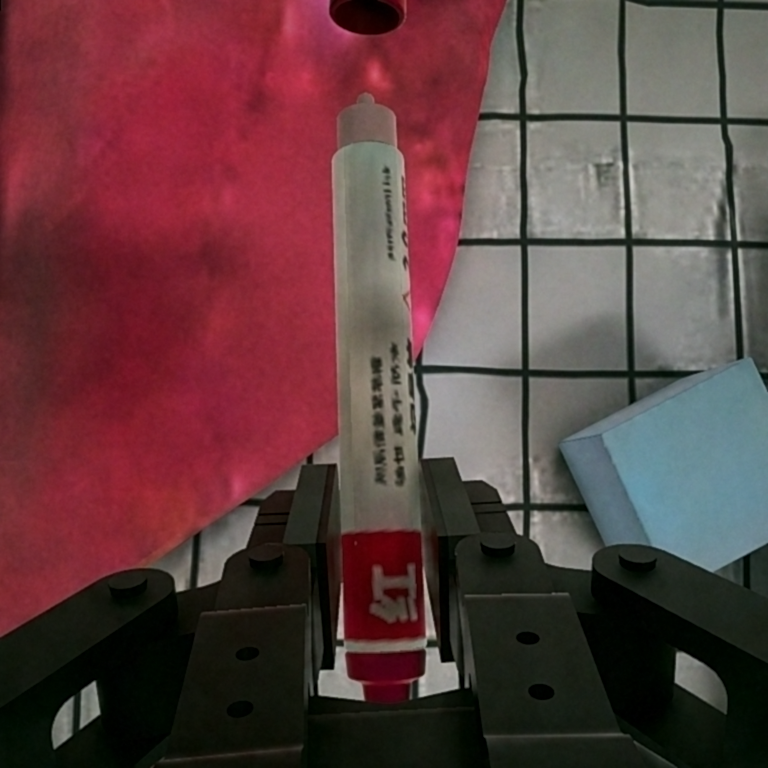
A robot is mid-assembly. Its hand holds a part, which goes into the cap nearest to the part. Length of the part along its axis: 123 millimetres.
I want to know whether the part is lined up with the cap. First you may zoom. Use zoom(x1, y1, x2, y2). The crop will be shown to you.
zoom(160, 0, 510, 350)
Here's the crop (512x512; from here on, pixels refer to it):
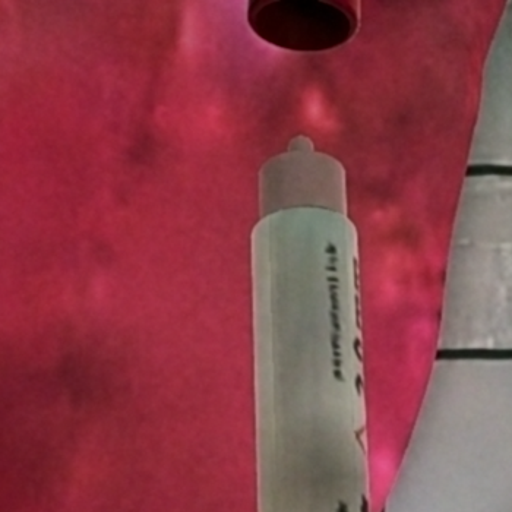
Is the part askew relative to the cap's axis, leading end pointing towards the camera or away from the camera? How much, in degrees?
away, 8°
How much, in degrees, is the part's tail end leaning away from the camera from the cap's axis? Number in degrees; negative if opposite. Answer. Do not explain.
-8
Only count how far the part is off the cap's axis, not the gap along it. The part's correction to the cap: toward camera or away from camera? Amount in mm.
Toward camera, 2.3 mm.
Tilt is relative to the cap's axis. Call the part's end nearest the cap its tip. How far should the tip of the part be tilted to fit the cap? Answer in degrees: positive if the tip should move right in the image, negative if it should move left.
+5°
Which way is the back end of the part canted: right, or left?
It's canted right.
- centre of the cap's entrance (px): (302, 24)
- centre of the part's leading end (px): (300, 137)
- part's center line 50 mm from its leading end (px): (312, 463)
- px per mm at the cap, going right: 6.9
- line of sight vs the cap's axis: 61°
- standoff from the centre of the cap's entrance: 16.0 mm
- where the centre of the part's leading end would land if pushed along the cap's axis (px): (306, 33)
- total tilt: 10°
